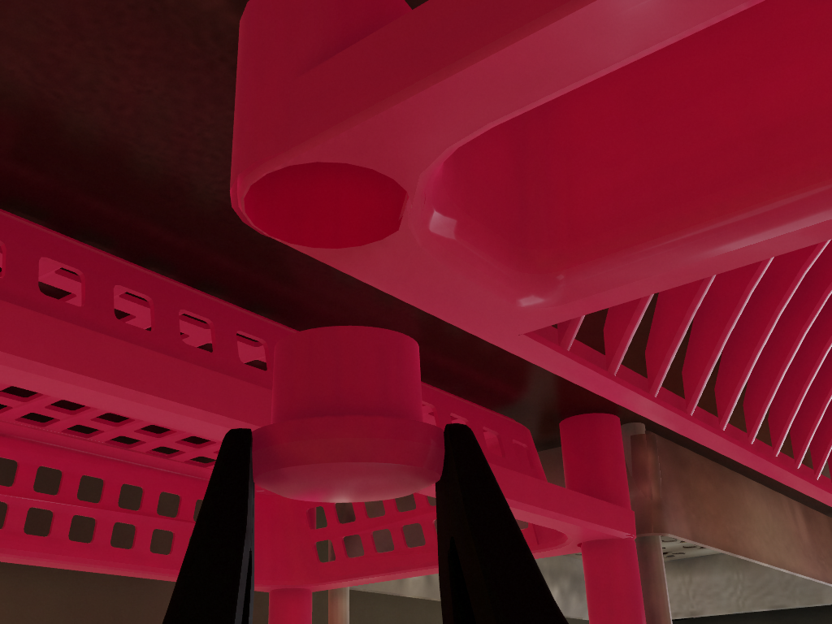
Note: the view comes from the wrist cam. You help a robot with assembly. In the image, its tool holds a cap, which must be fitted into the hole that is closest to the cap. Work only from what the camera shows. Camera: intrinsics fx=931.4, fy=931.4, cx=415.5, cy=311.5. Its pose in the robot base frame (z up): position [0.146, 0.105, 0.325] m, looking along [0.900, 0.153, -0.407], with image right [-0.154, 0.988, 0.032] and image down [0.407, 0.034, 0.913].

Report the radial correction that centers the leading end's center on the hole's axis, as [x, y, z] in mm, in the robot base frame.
[-16.4, -4.0, 0.0]

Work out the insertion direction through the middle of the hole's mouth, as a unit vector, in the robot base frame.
[0.00, 0.00, -1.00]

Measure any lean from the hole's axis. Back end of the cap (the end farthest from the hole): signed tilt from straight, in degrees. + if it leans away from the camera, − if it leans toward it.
4°

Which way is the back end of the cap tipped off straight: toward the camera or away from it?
The back end is tipped away from the camera.

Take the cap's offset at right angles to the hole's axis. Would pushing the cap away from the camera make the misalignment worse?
Yes

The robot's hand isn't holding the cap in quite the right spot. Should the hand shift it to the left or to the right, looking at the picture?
It should shift it to the left.

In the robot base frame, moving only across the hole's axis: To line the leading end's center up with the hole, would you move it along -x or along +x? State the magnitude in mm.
-x, 16.4 mm

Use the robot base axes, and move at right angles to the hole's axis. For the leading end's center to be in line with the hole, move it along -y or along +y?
-y
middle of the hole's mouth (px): (328, 208)
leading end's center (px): (347, 349)
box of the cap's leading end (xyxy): [274, 325, 418, 370]
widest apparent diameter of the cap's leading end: 145 px
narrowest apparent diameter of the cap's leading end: 45 px
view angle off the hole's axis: 60°
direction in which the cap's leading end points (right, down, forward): [-0.03, -0.94, 0.35]
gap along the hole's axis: 15.1 mm
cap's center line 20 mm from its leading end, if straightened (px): (347, 478)
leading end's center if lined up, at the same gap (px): (328, 304)
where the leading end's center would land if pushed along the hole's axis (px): (346, 261)
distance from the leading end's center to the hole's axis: 16.8 mm
